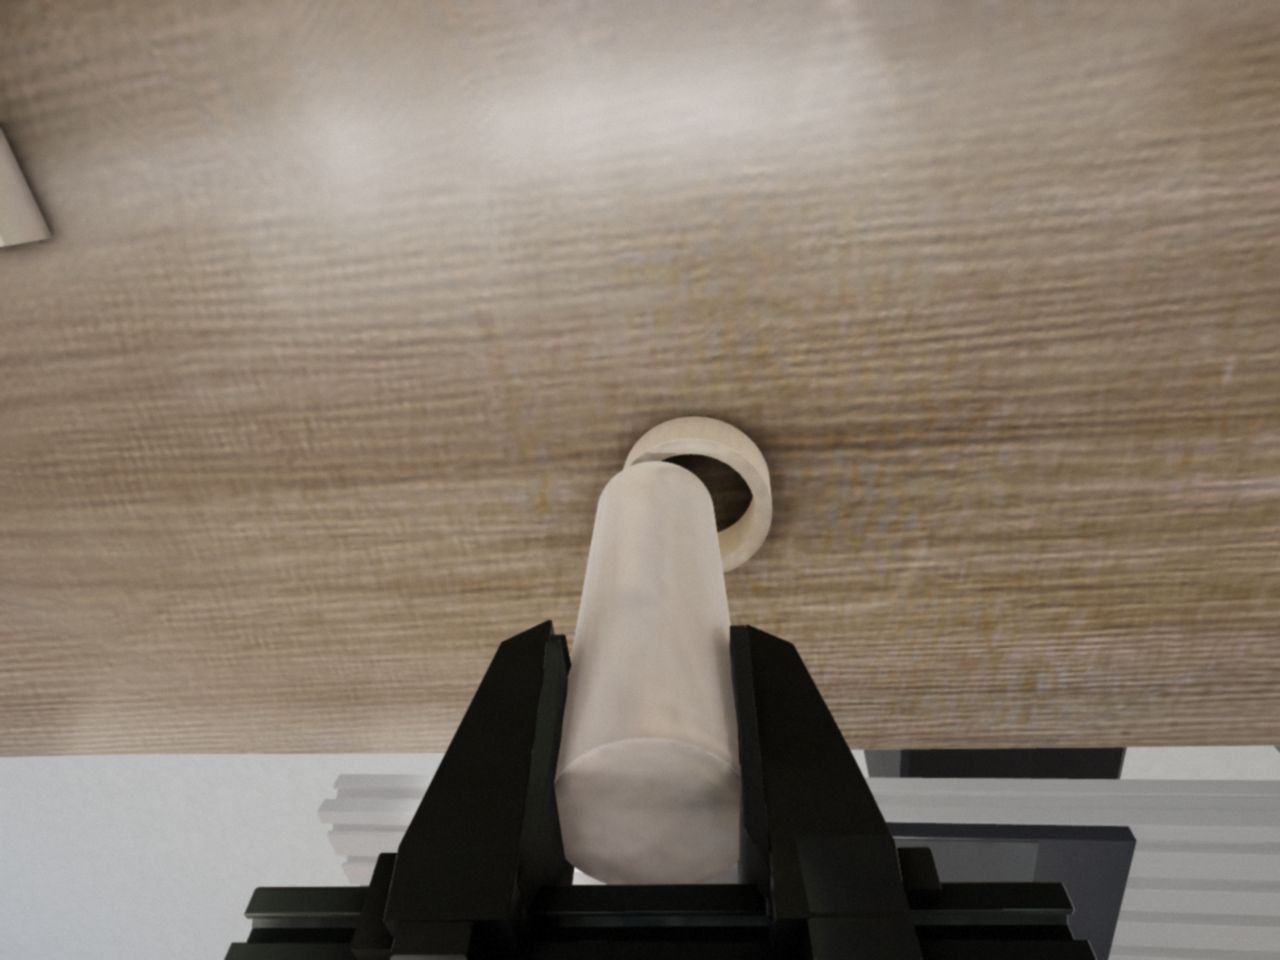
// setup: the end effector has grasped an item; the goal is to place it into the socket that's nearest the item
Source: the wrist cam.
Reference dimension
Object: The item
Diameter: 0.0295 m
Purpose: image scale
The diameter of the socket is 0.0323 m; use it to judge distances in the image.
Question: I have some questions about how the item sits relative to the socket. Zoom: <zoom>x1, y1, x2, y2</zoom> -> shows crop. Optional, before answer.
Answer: <zoom>420, 410, 940, 930</zoom>
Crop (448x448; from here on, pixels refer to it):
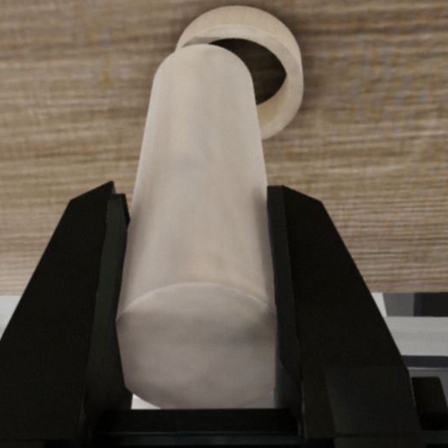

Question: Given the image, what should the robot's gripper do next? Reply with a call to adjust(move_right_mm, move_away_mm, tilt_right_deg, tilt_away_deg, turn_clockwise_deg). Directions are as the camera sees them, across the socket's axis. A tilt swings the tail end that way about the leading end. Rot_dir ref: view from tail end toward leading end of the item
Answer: adjust(9.2, 0.4, -5, 2, 0)
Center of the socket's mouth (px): (234, 87)
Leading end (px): (202, 89)
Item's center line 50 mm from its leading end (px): (201, 193)
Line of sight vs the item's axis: 27°
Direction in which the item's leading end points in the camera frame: [0.03, -0.42, 0.91]
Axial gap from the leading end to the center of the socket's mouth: 0.0051 m
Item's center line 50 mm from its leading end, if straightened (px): (179, 196)
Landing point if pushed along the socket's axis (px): (204, 81)
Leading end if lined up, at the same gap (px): (233, 95)
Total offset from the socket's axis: 0.0092 m
